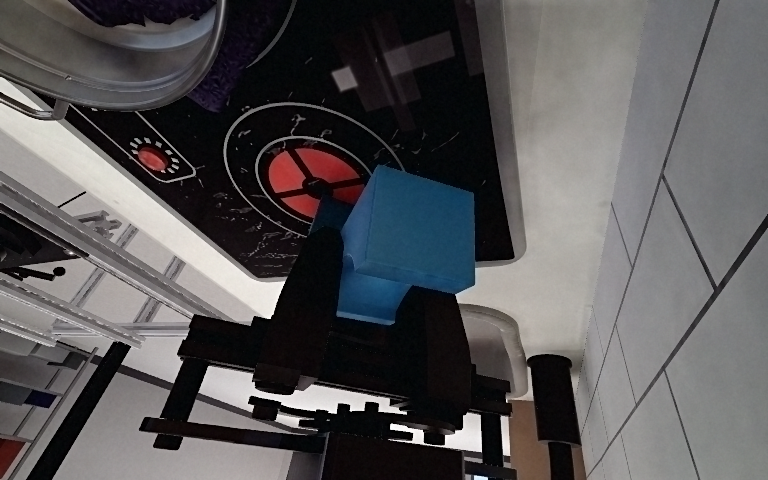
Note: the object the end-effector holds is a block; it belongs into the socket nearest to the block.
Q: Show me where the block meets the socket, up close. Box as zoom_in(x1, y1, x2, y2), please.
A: zoom_in(260, 110, 530, 380)
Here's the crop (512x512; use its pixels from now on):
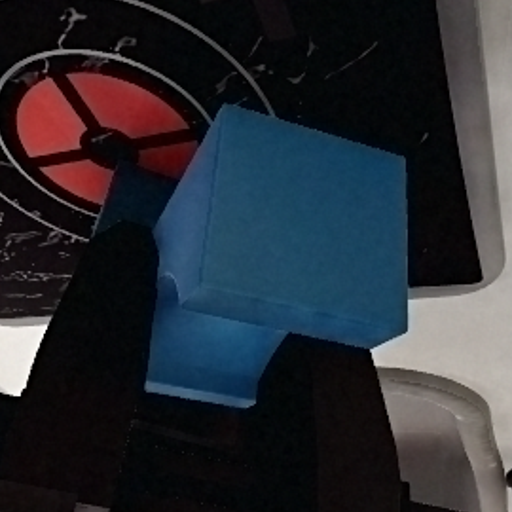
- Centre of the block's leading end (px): [189, 334]
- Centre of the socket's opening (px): [173, 353]
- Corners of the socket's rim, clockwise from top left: [116, 269], [253, 312], [235, 445], [78, 404]
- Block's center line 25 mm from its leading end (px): [226, 298]
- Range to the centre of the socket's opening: 14.7 cm
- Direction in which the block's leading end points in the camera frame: [-0.33, 0.38, 0.86]
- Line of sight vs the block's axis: 22°
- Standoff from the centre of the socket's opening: 7 mm
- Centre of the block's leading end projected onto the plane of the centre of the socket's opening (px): [179, 347]
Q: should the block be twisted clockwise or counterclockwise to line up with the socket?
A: clockwise
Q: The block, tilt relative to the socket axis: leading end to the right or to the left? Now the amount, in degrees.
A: 1° right
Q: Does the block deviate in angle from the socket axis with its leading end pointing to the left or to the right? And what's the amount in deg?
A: 1° right
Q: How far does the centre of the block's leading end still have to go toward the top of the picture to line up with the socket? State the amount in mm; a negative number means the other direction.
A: -2
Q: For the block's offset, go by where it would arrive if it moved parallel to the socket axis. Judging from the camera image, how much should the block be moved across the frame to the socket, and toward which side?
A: 1 mm toward the left
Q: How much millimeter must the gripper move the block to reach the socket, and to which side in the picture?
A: 1 mm to the left
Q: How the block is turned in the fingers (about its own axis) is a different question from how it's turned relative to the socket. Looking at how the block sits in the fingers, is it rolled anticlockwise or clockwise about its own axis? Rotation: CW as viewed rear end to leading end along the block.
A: Anticlockwise
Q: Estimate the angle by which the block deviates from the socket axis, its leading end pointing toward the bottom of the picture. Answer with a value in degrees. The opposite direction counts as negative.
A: -9
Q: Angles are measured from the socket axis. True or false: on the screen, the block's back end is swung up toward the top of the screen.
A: False
